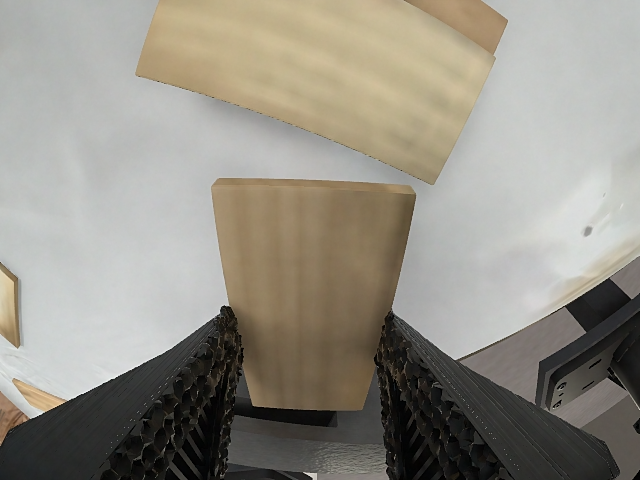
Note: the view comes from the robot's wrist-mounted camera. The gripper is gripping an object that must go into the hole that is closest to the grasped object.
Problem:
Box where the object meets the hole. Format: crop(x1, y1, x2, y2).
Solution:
crop(150, 120, 510, 480)
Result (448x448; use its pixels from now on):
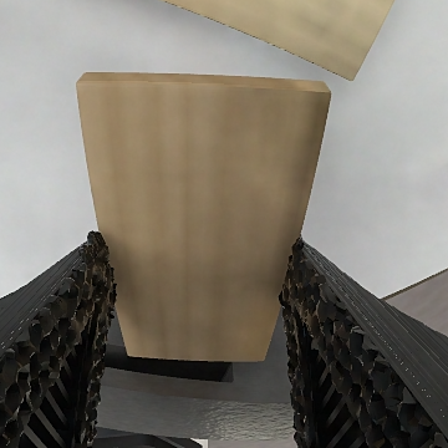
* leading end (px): (196, 354)
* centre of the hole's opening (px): (163, 364)
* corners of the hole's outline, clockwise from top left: (95, 341), (232, 360), (233, 382), (90, 363)
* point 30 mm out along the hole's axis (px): (177, 317)
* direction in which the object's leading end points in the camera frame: [-0.04, 0.85, 0.53]
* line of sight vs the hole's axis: 31°
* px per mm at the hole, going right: 2.8
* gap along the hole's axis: 9 mm
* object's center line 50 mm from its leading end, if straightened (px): (234, 255)
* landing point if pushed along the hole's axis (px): (190, 366)

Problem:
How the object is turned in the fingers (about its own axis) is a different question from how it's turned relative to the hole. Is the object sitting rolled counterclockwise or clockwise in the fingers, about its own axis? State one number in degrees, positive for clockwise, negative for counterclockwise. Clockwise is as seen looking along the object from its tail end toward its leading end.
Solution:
1

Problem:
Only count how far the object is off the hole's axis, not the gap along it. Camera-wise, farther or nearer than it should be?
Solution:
Farther

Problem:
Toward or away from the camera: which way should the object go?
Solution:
Toward the camera

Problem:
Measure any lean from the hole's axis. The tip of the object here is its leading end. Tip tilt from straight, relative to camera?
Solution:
7° away from the camera.

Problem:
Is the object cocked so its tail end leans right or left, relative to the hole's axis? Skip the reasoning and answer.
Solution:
left

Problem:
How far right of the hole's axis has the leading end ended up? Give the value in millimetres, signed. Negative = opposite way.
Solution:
10

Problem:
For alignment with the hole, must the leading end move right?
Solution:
no

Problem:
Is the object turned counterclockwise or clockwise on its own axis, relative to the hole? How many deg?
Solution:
clockwise, 1°

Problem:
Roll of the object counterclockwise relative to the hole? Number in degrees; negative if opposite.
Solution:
-1
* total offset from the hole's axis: 10 mm
